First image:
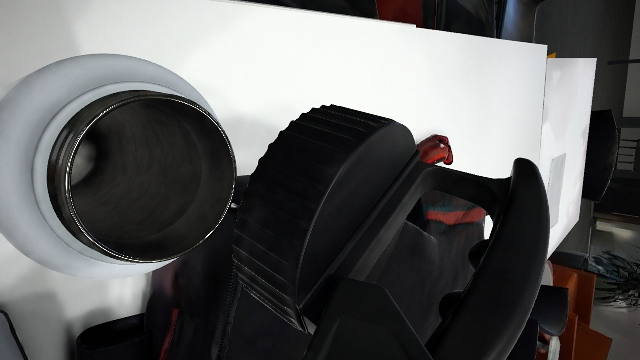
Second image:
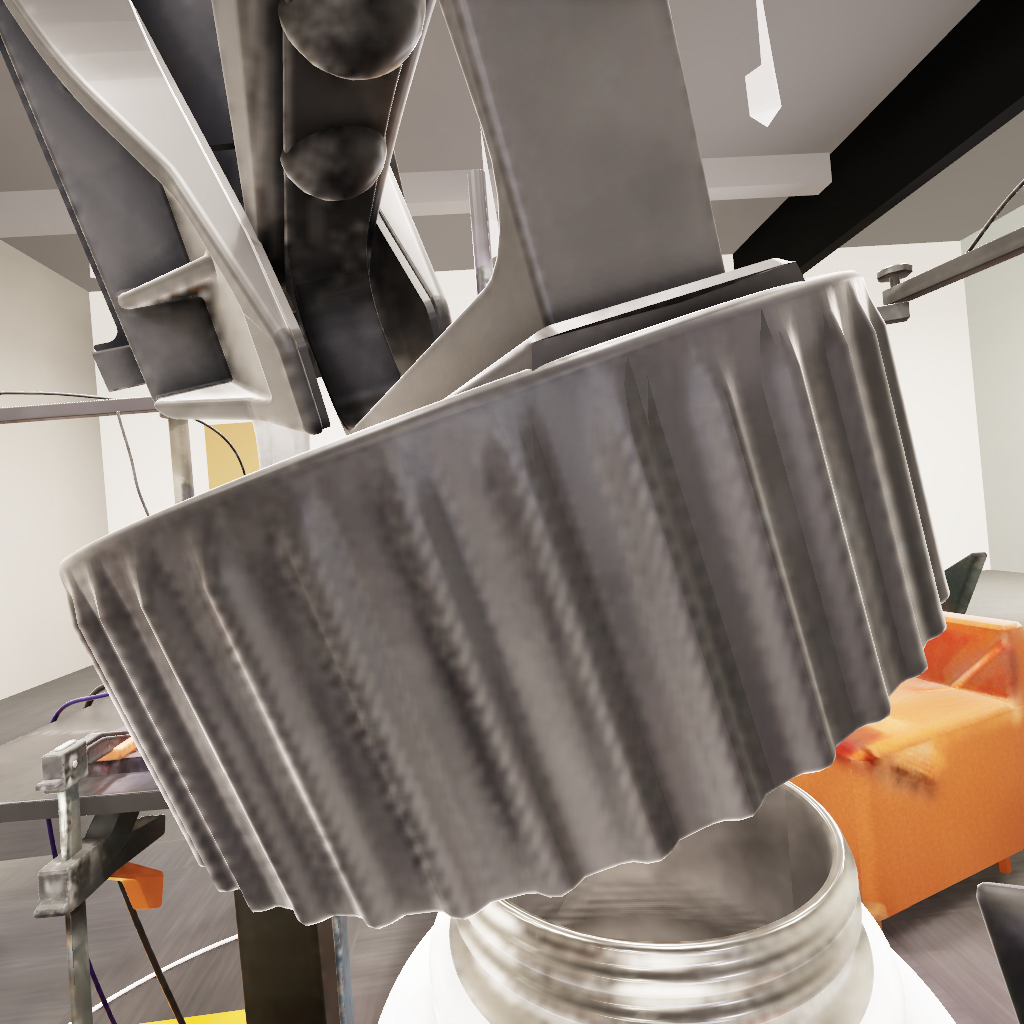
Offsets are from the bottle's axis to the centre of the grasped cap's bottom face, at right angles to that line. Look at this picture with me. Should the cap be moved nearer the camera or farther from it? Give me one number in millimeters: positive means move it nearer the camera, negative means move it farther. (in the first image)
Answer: +34 mm
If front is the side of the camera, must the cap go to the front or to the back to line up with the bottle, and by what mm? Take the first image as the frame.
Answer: To the front, 34 mm.
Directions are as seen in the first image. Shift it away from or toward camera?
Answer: Toward
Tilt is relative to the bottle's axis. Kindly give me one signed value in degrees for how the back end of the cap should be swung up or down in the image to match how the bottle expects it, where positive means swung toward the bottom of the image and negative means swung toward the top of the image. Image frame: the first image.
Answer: -9°
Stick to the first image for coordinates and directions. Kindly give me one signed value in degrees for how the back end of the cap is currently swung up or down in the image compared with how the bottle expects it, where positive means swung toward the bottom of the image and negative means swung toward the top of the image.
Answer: +9°
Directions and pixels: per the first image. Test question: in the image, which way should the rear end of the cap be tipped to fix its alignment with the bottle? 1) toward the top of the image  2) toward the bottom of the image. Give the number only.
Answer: 1
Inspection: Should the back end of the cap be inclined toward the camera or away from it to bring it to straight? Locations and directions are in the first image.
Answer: The back end should be inclined 15° toward the camera.
